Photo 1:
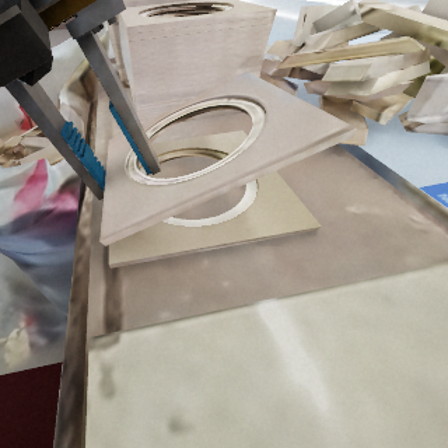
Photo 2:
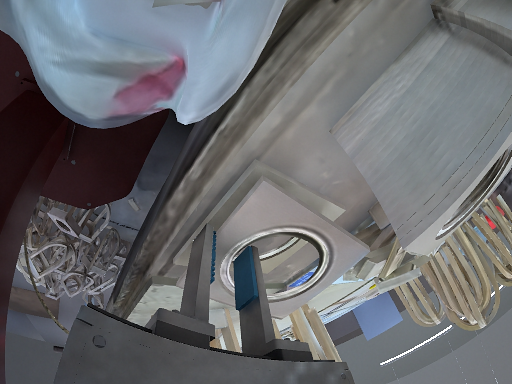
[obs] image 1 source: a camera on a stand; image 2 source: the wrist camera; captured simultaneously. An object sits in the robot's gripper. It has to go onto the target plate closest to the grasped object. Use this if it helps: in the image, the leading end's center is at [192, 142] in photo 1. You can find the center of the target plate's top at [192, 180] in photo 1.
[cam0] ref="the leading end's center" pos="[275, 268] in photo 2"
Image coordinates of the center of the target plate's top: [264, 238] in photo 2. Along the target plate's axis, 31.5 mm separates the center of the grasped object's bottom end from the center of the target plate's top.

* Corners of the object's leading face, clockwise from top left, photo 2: [262, 175], [369, 246], [281, 315], [176, 281]
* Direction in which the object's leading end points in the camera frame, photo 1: [0.40, 0.69, 0.60]
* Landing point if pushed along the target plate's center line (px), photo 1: [192, 180]
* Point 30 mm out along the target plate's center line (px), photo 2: [275, 266]
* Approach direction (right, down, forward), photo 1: [0.07, 0.72, 0.69]
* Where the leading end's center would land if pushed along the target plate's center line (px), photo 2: [263, 238]

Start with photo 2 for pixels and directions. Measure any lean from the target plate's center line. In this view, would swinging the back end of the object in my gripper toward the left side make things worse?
Yes
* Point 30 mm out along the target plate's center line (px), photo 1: [192, 143]

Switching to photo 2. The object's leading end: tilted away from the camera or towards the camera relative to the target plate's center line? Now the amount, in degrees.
Away, 19 degrees

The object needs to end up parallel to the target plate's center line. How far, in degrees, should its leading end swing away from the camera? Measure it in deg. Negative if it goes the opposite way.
-19

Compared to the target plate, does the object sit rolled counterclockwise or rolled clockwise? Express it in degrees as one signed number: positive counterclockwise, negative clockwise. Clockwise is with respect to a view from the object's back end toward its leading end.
0

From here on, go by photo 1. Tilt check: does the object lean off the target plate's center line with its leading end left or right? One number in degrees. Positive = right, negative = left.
20
